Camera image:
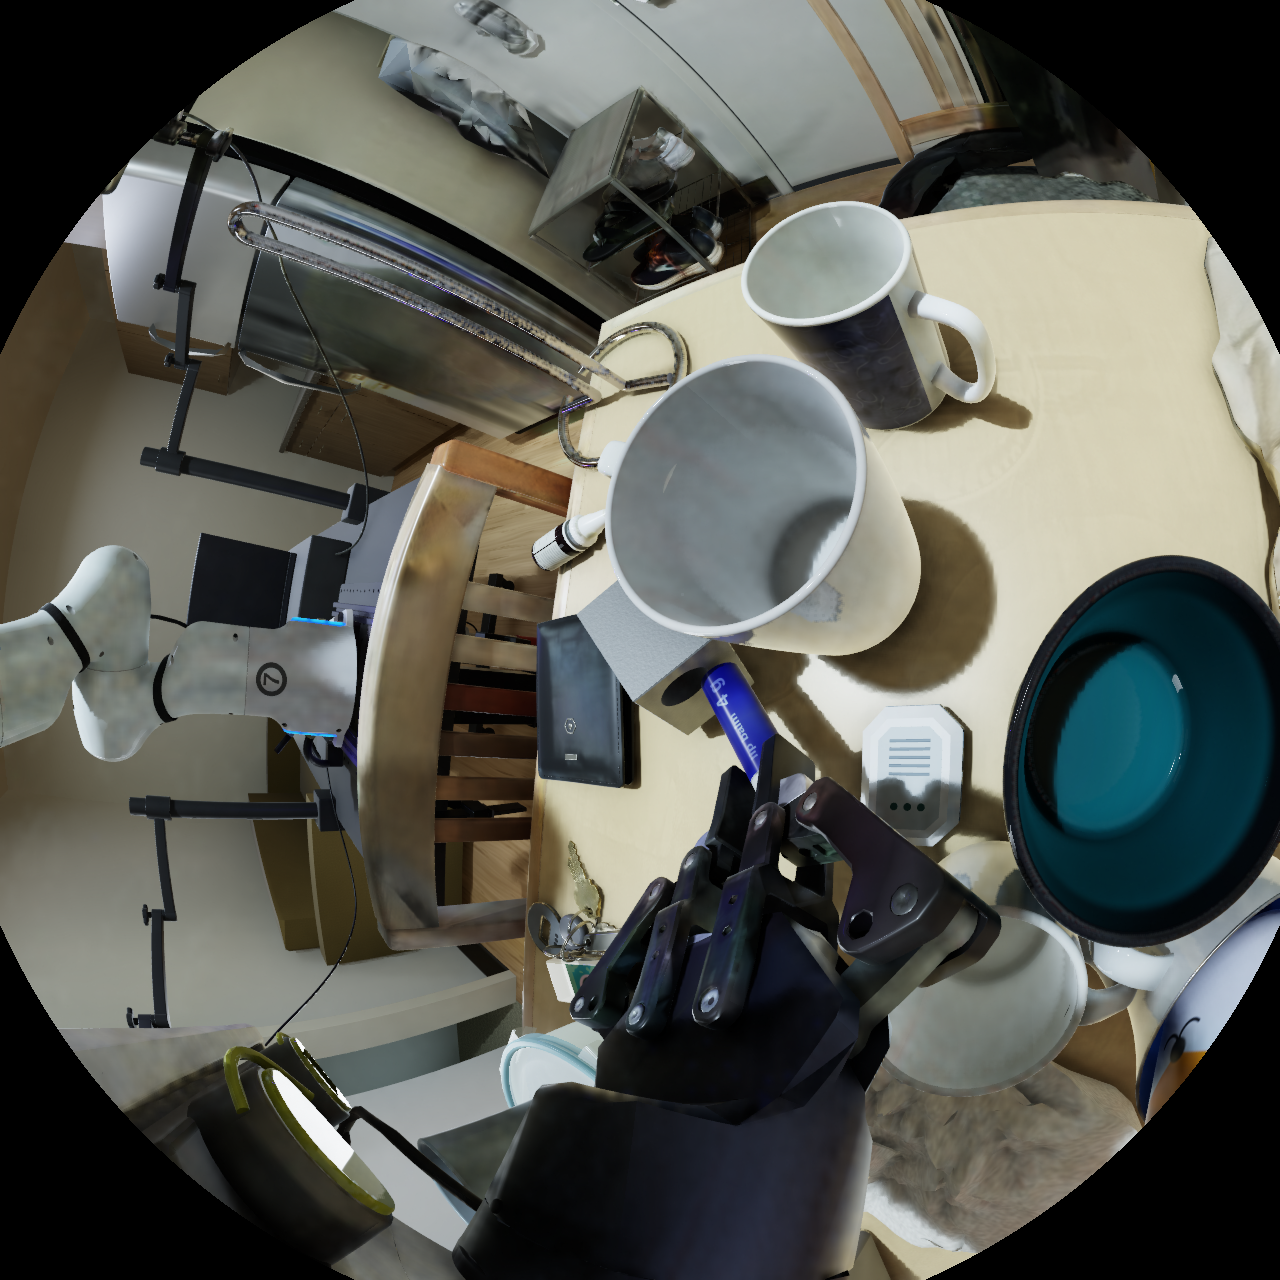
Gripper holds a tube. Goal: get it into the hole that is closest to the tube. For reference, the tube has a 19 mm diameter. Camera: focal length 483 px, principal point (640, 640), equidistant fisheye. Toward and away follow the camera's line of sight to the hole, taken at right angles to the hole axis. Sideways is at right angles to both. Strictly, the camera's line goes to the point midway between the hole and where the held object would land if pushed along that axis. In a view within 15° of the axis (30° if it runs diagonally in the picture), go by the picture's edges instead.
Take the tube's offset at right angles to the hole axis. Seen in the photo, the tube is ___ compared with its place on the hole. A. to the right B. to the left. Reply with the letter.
A
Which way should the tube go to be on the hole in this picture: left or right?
left
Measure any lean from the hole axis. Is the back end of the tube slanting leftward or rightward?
It slants leftward.
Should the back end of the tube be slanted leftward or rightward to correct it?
It should be slanted rightward.
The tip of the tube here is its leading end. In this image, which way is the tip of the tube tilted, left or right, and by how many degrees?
Right, 8 degrees
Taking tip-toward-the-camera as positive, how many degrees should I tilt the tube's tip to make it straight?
12 degrees
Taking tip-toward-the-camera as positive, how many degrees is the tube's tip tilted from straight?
-12 degrees
